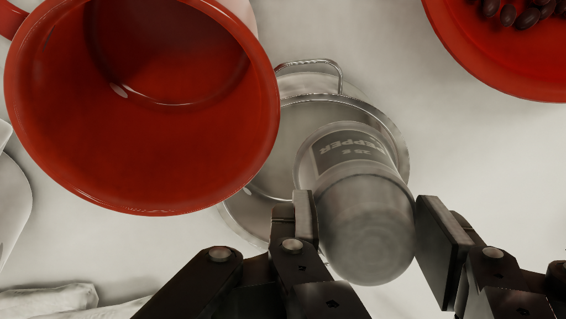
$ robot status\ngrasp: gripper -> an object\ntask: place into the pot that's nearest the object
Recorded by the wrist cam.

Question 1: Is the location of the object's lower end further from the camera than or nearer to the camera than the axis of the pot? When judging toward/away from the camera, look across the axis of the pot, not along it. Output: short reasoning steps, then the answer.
Leading end at (344, 170), pot at (311, 183)
Gap along the axis ≈ 15.7 mm
Pushed straight in, it lands at (337, 151)
Its miss has a component of 24.3 px nearer to the camera
Scale that way ≈ 1.67 px/mm
Offset = 24.3 / 1.67 = 14.6 mm
=> Nearer
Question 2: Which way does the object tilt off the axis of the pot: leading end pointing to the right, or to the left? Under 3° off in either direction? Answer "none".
none
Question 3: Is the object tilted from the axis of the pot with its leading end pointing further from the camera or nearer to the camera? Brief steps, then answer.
If it were straight, the object would be seen about 37° from end-on
It's seen about 22° from end-on
Its rear end leans 37 - 22 = 15° nearer to the camera, so its leading end points further from the camera
=> Further
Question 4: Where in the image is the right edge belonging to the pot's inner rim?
(401, 158)
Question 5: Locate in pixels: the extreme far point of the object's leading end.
(355, 214)
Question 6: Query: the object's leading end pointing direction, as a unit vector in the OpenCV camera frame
[-0.01, -0.34, 0.94]
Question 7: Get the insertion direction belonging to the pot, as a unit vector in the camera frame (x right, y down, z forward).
[-0.09, -0.56, 0.83]
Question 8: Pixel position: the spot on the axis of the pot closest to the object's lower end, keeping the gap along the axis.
(316, 203)
